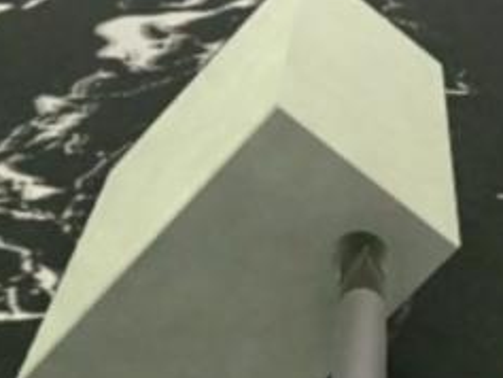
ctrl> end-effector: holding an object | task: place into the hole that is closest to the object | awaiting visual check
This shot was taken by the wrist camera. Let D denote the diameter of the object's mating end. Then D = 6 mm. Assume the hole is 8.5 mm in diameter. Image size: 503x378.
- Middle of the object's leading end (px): [363, 250]
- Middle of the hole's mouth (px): [359, 258]
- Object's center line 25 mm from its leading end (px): [360, 351]
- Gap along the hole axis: 0.18 cm
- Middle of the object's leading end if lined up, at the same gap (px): [359, 266]
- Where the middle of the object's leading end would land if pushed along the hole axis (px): [363, 243]
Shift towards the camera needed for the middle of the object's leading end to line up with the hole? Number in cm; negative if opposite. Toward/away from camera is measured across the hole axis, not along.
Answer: -0.23
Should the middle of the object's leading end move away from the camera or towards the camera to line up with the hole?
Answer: Away
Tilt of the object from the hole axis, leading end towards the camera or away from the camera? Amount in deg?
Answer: Away, 7°
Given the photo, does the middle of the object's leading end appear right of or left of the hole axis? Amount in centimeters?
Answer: Right, 0.05 cm
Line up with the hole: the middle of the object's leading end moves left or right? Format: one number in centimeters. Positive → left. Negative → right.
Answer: 0.05
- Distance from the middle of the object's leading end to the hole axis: 0.24 cm
